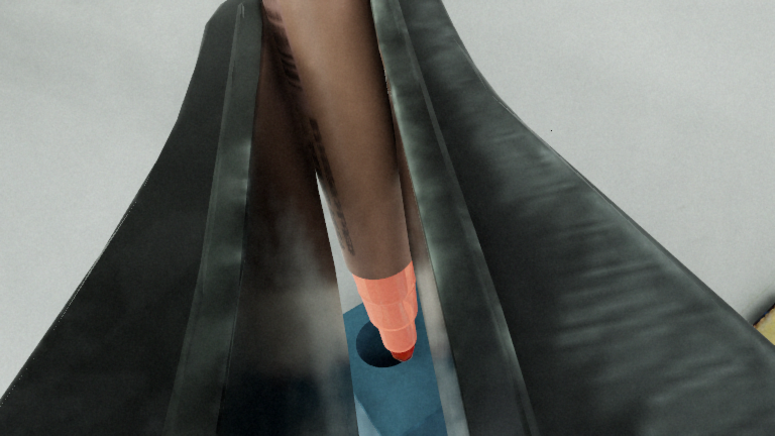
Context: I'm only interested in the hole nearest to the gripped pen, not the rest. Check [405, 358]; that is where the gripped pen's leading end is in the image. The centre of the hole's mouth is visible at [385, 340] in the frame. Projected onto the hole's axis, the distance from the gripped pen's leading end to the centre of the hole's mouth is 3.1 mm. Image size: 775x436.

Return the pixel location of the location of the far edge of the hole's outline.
[379, 316]
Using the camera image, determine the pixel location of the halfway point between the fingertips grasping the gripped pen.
[342, 86]
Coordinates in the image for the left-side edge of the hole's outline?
[356, 348]
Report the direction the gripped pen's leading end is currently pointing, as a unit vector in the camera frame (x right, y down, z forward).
[0.16, 0.75, 0.64]
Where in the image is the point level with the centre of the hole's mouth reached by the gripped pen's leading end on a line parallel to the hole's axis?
[407, 367]
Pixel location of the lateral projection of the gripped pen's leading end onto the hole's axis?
[383, 331]
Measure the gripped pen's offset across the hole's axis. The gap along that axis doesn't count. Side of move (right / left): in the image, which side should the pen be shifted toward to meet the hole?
Left
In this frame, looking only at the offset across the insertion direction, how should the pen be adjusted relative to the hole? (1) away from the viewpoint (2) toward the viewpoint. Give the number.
1
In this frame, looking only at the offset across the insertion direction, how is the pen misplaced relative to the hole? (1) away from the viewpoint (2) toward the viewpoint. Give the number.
2
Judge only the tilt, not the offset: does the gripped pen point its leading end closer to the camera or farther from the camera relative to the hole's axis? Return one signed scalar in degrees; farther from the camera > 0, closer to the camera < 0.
-5
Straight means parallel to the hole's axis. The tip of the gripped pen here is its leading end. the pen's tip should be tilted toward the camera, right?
no
